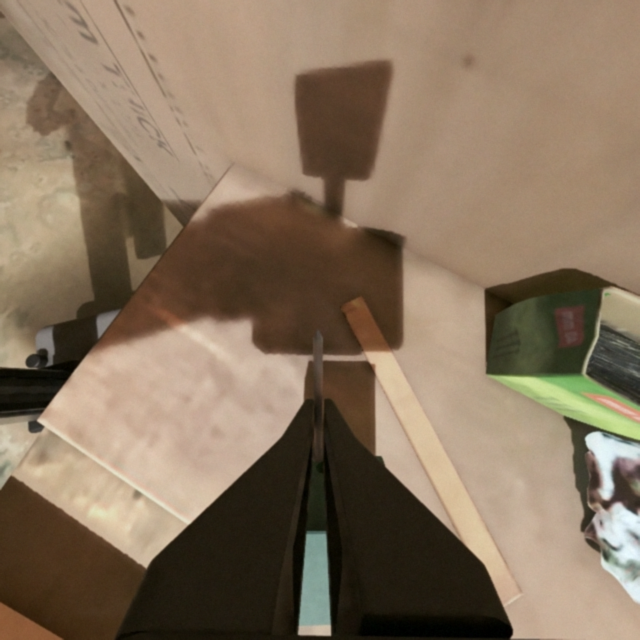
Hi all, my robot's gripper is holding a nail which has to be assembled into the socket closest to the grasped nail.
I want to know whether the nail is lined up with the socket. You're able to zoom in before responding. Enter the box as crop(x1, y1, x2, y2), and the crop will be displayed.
crop(240, 390, 390, 540)
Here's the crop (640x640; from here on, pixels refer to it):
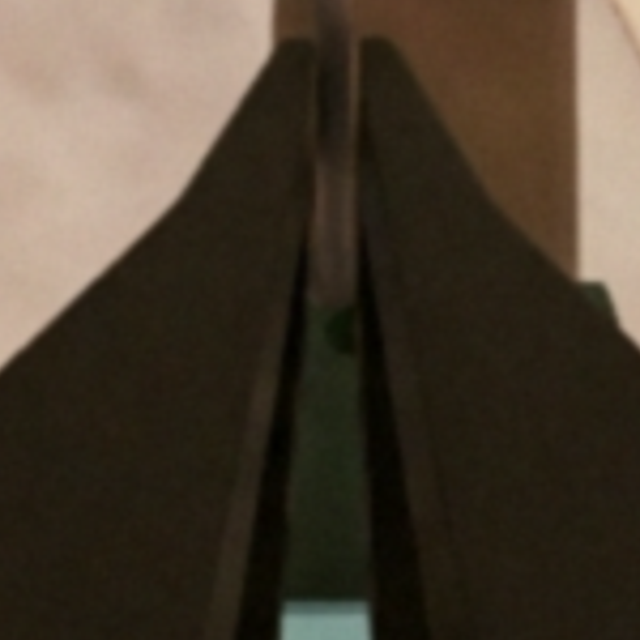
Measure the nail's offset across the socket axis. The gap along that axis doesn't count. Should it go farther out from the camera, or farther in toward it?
Farther out from the camera, 5.7 mm.
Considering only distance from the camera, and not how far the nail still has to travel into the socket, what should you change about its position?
Move it farther from the camera
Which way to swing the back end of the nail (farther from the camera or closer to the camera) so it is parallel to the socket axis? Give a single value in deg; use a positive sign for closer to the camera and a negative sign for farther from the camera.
-19
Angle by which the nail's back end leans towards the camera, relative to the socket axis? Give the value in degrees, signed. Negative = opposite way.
19
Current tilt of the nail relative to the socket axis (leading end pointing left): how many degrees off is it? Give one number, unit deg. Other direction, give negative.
0
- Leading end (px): (333, 277)
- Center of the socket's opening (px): (357, 332)
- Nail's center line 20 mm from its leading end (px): (333, 156)
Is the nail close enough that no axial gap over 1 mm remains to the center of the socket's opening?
No
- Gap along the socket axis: 11.5 mm
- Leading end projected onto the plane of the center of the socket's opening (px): (332, 370)
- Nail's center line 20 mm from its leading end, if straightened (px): (336, 108)
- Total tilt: 19°
